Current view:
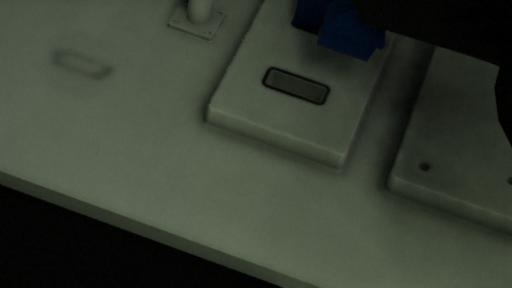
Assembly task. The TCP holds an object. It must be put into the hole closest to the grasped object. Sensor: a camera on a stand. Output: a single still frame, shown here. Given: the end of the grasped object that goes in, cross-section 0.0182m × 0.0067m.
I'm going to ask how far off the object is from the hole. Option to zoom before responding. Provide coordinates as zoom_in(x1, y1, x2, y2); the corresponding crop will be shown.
zoom_in(240, 0, 430, 190)
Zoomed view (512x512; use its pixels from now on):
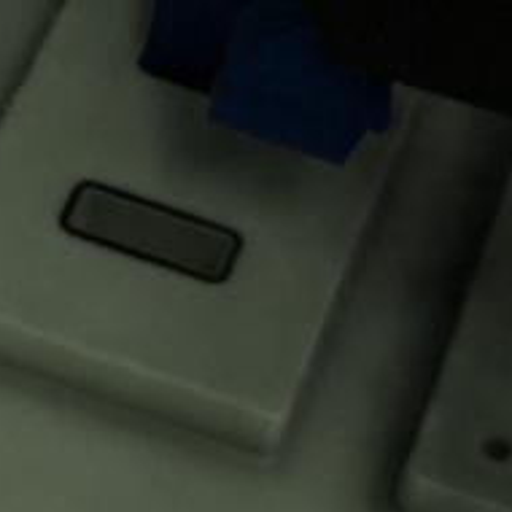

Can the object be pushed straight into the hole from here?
Not yet. Tilt the object's top 12° to the left and 8° further from the camera, pivoting on its leading end. Twist it 12° clockwise, as seen from its top. Move the object 11.8 mm to the left and 2.4 mm further from the camera. Then slide it straight in.

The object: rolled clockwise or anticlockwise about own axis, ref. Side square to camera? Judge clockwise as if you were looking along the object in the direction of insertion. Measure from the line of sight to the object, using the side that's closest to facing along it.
anticlockwise
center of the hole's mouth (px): [151, 231]
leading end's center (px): [277, 123]
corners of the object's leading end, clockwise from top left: [212, 80], [346, 126], [342, 167], [206, 120]
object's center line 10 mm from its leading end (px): [308, 75]
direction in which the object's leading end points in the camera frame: [-0.33, 0.53, 0.78]
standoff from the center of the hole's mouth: 24.8 mm
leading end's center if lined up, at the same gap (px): [188, 87]
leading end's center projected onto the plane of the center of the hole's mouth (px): [236, 267]
